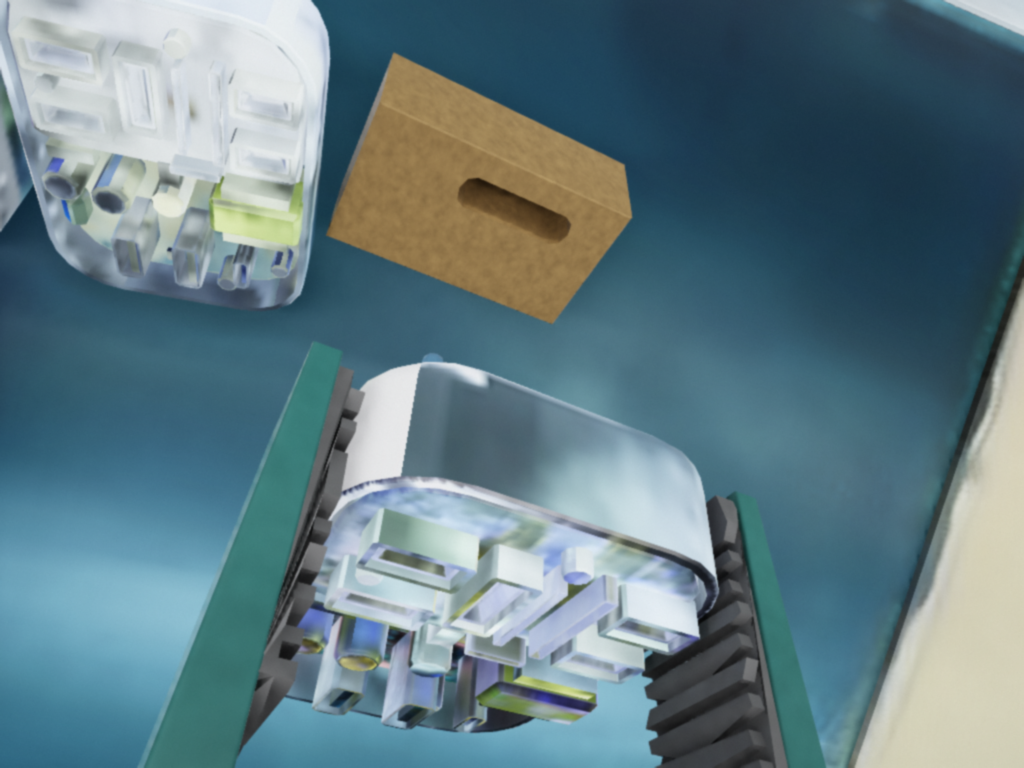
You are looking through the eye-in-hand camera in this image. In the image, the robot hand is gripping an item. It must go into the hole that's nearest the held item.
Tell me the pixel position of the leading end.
x=474, y=372

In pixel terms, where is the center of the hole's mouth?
x=514, y=212

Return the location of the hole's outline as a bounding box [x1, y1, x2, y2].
[457, 178, 570, 243]

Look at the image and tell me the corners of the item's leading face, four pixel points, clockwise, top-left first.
x=430, y=347, x=526, y=384, x=517, y=396, x=421, y=360

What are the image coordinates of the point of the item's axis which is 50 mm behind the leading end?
x=453, y=588

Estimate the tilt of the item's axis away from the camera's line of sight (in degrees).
47°

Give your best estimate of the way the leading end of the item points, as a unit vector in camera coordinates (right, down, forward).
[0.04, -0.74, 0.67]

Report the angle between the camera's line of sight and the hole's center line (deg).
35°

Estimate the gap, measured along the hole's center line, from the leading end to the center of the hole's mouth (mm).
33.4 mm

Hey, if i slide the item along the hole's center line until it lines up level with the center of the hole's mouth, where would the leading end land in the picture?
x=482, y=272

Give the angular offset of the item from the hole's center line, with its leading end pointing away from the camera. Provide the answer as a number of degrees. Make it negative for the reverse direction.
-1

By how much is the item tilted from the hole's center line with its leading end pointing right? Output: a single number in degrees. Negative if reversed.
1

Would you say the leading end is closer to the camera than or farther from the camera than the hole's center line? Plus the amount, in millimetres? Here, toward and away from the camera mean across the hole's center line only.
farther, 17.9 mm

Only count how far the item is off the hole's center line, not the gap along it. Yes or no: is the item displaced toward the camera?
No
